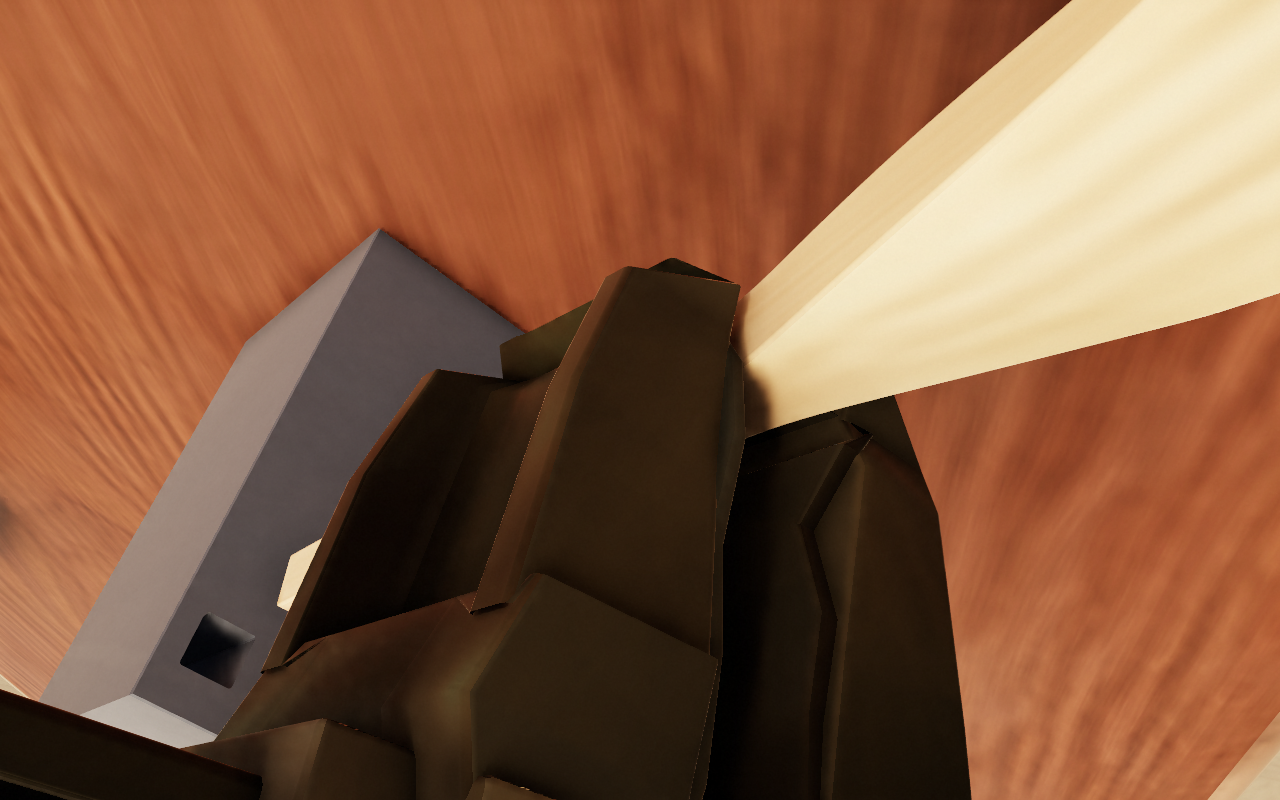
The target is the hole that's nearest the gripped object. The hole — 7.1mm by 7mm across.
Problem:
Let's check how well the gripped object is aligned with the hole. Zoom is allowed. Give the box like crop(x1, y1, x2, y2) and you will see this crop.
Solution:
crop(130, 490, 380, 740)
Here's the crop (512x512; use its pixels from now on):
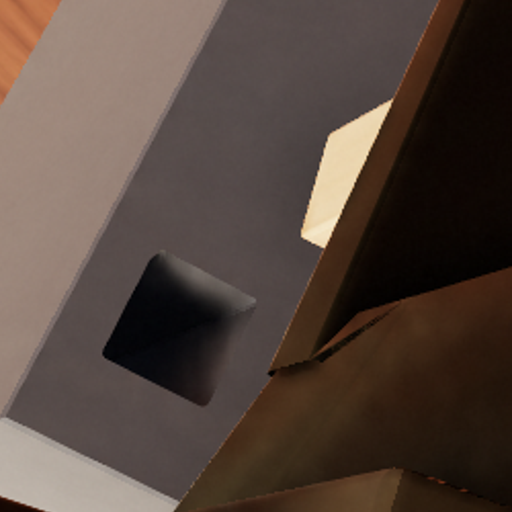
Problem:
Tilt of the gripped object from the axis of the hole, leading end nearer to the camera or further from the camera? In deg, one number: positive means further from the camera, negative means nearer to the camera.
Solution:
-1.8
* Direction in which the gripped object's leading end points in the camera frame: [-0.64, 0.32, 0.70]
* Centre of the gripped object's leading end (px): [366, 206]
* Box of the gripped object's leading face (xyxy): [295, 132, 434, 279]
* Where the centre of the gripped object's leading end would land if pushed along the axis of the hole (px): [171, 293]
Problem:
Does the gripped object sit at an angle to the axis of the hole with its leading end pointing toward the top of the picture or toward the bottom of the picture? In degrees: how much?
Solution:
1.0° down
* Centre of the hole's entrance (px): [181, 327]
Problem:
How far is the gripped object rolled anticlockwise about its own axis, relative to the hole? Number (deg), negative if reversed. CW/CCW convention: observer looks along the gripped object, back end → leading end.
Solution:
9.1
